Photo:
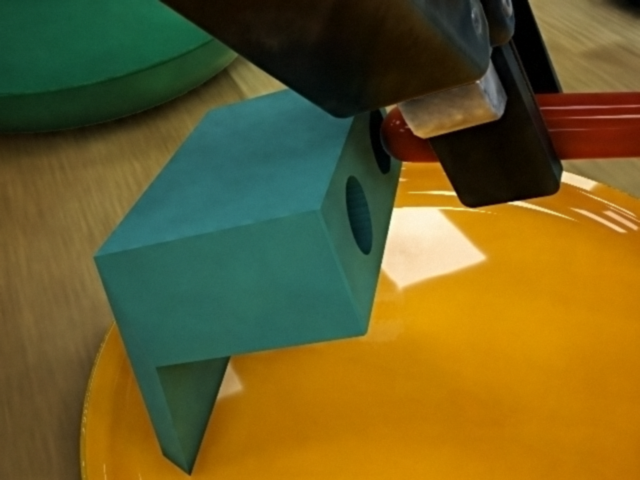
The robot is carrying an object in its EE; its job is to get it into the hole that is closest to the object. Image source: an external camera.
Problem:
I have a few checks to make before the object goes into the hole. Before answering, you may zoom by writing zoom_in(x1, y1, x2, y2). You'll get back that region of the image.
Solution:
zoom_in(310, 0, 640, 330)
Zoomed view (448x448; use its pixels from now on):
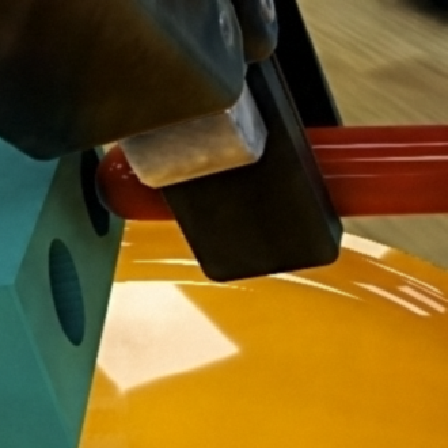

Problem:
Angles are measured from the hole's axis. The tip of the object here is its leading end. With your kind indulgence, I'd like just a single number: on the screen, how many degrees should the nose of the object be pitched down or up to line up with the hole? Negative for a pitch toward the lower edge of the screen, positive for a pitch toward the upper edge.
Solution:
-11.1°

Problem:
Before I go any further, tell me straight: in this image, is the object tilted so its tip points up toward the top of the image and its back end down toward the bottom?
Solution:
Yes

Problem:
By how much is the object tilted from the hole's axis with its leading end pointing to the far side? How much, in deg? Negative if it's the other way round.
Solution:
5.4

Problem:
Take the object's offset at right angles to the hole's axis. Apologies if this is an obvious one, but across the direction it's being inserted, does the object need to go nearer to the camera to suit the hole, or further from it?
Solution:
nearer

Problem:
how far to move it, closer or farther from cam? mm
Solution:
closer, 2.4 mm
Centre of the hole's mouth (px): [95, 190]
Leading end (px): [98, 178]
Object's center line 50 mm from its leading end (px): [412, 168]
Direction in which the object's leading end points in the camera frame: [-0.92, -0.02, 0.38]
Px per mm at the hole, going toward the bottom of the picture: 6.0
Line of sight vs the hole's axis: 77.1°
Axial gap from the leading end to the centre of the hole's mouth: 0.4 mm
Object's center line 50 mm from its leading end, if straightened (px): [406, 104]
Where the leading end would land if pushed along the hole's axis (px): [96, 179]
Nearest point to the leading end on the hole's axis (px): [97, 189]
